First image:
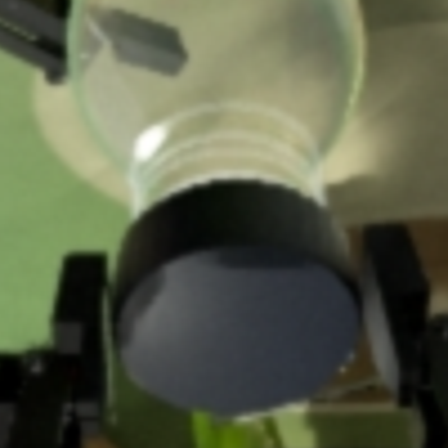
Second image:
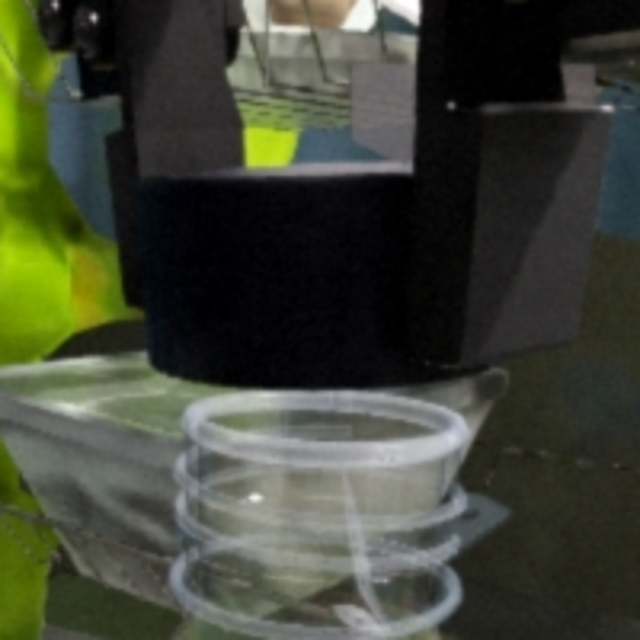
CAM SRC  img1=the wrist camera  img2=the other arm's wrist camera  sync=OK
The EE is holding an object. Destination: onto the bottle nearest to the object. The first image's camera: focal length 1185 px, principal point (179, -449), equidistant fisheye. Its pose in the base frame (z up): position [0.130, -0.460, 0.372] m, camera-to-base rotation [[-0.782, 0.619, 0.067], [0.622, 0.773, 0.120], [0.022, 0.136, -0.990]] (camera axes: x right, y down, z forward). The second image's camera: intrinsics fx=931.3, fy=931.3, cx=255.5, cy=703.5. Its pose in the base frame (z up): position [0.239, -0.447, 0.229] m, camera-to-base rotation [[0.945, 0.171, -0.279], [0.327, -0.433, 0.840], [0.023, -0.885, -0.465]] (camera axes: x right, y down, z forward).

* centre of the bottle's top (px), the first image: (232, 246)
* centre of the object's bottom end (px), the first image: (233, 270)
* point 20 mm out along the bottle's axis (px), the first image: (239, 323)
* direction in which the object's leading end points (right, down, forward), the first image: [-0.01, -0.06, 1.00]
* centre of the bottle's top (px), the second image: (323, 412)
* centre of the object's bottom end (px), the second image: (326, 352)
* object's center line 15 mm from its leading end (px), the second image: (328, 201)
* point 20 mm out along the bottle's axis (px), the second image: (334, 218)
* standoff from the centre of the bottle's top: 0.66 cm
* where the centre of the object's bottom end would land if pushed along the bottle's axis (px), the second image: (323, 412)
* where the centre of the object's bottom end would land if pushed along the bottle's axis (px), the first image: (231, 246)

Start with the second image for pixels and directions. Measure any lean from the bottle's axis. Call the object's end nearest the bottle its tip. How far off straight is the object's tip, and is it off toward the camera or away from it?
3°, away from the camera

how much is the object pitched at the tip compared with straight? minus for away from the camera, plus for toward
-3°

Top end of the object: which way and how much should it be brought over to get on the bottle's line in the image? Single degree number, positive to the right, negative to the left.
3°

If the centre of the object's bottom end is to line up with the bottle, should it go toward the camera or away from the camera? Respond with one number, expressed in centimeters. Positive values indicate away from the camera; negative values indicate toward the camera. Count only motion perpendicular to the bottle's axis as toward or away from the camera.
+0.03

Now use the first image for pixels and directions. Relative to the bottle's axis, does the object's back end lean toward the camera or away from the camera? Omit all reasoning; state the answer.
toward

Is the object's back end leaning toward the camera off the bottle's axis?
yes
